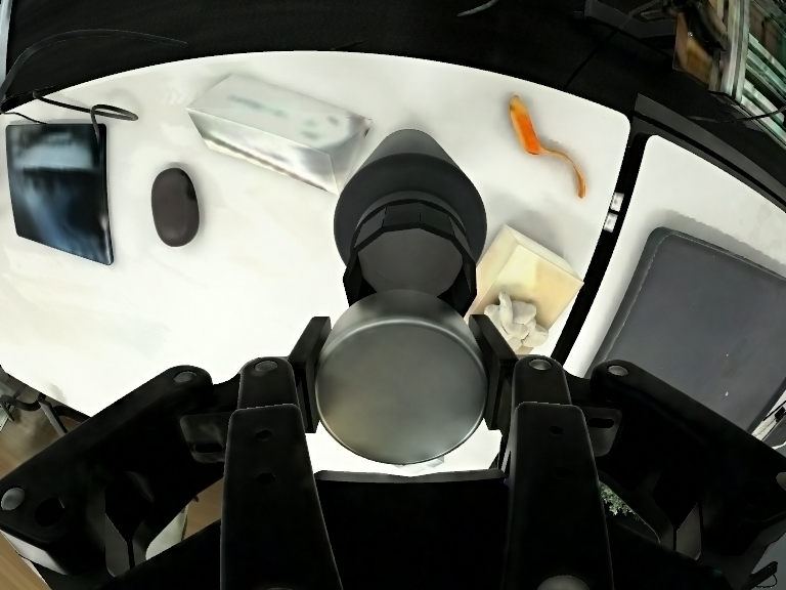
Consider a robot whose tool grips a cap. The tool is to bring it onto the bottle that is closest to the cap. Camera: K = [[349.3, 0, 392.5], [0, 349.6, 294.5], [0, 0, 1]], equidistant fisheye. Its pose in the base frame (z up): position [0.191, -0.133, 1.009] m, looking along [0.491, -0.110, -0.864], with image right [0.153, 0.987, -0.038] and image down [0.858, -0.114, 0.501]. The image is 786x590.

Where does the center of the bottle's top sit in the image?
(410, 287)
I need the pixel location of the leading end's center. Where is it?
(400, 362)
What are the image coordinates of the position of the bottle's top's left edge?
(342, 286)
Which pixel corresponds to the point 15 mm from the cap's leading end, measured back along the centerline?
(400, 385)
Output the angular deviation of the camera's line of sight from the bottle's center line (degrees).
29°
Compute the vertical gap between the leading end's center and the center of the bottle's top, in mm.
11.2 mm
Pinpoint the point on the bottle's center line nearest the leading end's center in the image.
(410, 305)
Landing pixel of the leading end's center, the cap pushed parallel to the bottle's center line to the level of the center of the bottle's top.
(401, 341)
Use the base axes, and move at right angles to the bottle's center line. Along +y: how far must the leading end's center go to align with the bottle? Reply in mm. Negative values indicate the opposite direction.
+6.0
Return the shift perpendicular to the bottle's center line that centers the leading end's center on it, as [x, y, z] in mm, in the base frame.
[-21.4, 6.0, 0.0]
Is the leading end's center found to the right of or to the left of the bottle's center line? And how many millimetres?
Left, 2.8 mm
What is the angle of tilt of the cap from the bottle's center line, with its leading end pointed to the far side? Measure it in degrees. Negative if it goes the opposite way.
+14
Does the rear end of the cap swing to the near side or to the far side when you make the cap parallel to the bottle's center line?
Far side
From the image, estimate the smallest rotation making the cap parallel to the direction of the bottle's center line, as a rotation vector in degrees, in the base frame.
[3, 14, 0]
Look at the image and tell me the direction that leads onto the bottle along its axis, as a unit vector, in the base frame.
[0.00, 0.00, -1.00]
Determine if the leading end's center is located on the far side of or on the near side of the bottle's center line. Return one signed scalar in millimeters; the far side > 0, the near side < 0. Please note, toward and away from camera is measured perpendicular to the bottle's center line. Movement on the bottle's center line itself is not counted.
+22.0
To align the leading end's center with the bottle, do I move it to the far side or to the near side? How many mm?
Near side, 22.0 mm
